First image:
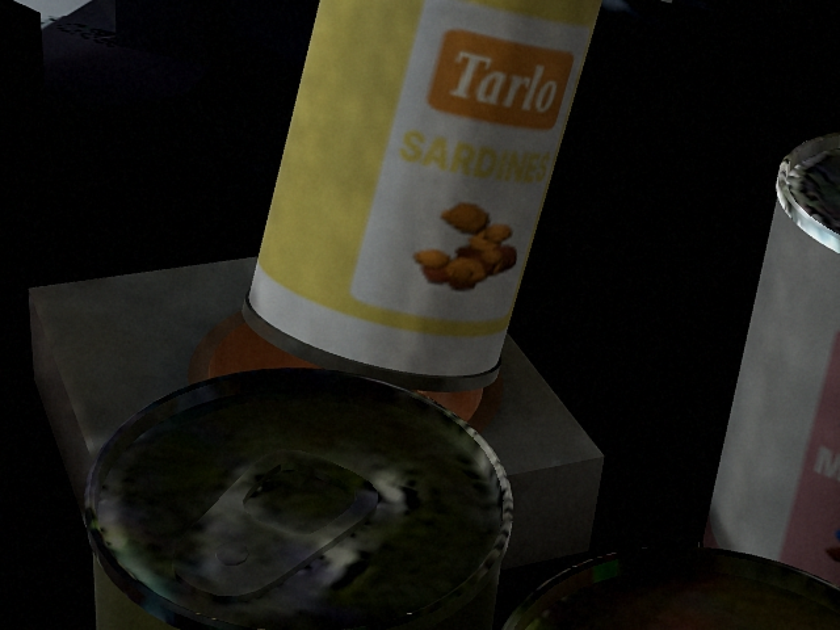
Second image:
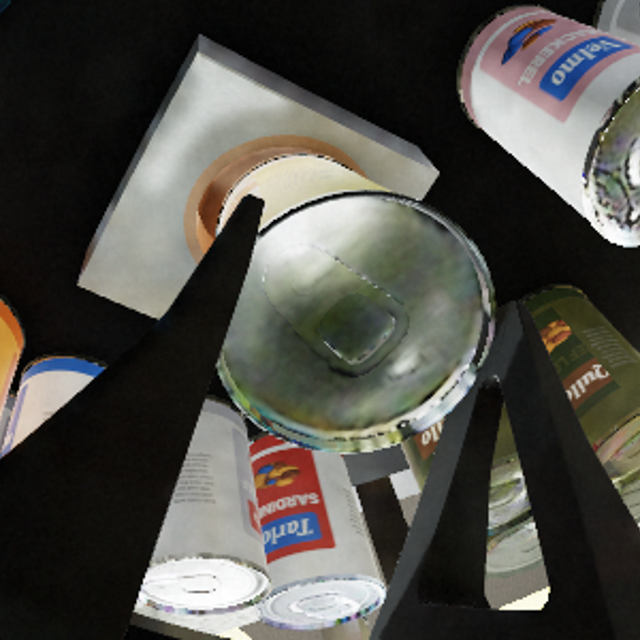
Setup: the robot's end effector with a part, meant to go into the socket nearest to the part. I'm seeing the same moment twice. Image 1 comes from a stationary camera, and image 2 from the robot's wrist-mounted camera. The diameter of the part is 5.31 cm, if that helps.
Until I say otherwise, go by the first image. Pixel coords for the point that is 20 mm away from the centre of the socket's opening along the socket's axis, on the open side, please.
(351, 292)
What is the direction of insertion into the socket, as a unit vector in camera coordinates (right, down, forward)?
[-0.07, 0.84, 0.54]
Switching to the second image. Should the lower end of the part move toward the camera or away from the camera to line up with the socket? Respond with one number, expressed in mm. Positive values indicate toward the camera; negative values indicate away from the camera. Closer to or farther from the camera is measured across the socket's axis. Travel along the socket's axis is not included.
-0.4
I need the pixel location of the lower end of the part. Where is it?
(300, 235)
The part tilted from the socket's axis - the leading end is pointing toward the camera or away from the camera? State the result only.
Away
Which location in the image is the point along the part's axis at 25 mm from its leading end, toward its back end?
(311, 253)
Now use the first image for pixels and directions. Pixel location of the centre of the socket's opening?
(346, 374)
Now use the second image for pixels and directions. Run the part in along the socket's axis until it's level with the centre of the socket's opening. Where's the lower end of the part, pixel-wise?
(295, 219)
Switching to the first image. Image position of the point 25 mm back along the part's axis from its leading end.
(401, 222)
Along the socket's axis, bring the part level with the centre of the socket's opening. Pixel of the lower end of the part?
(368, 380)
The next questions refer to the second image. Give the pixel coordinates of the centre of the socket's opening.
(281, 224)
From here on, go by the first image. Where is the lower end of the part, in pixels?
(371, 339)
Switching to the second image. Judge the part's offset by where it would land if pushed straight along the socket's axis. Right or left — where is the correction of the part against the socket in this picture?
Left
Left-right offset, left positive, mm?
-4.8 mm
